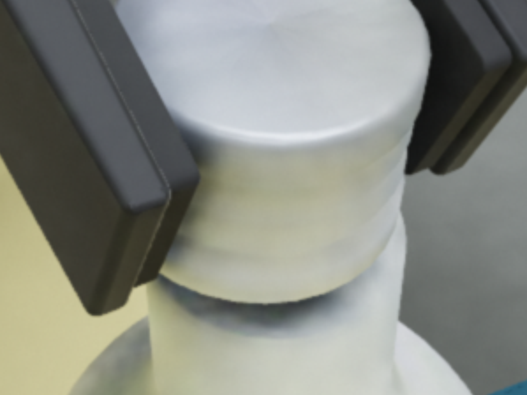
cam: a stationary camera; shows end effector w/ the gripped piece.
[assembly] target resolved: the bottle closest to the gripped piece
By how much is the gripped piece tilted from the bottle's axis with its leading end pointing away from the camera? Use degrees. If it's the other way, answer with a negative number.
-1

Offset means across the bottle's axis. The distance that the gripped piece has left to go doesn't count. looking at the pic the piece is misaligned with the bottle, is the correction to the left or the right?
to the right

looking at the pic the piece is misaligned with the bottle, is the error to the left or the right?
to the left

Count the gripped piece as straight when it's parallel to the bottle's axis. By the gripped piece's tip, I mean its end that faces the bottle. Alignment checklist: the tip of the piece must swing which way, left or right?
right

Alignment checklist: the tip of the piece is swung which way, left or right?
left

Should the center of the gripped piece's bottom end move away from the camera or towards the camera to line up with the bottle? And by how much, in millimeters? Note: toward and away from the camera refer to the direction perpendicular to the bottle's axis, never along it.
away, 0.4 mm
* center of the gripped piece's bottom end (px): (252, 193)
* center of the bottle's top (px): (273, 232)
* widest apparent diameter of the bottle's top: 264 px
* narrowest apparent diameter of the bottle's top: 204 px
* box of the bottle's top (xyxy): [142, 137, 405, 342]
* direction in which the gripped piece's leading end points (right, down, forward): [-0.03, 0.74, 0.67]
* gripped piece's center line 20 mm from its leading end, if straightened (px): (251, 45)
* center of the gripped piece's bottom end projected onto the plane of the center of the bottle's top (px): (252, 236)
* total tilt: 4°
